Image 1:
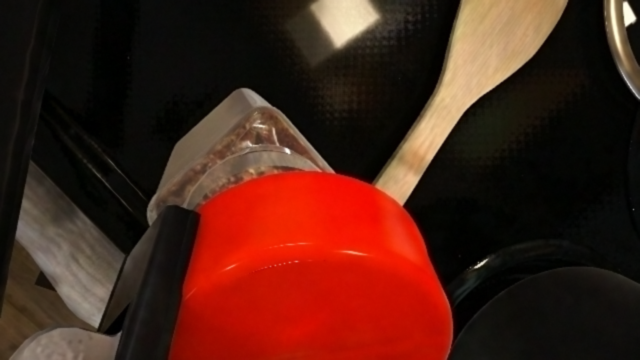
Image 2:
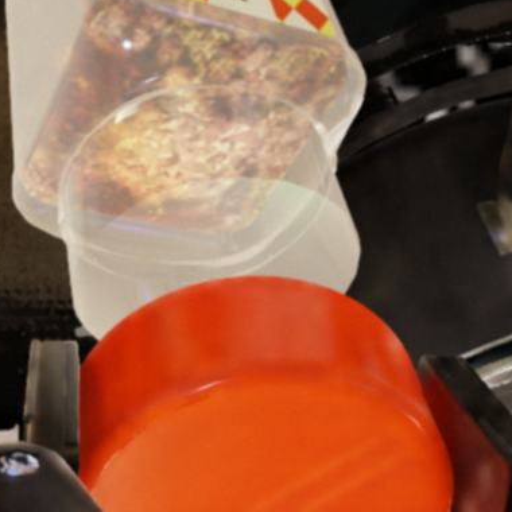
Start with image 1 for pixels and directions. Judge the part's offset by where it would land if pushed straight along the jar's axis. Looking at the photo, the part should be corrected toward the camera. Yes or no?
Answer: No
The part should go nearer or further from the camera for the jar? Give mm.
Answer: Further, 4 mm.
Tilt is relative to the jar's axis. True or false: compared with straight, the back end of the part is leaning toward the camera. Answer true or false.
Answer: false
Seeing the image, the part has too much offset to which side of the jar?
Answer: The right
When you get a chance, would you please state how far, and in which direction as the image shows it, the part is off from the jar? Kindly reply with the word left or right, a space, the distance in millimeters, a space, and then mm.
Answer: right 4 mm
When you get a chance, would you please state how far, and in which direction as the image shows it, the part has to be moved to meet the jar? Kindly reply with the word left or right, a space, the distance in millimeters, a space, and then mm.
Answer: left 4 mm
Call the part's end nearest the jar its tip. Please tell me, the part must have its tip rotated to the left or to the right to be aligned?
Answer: To the left.
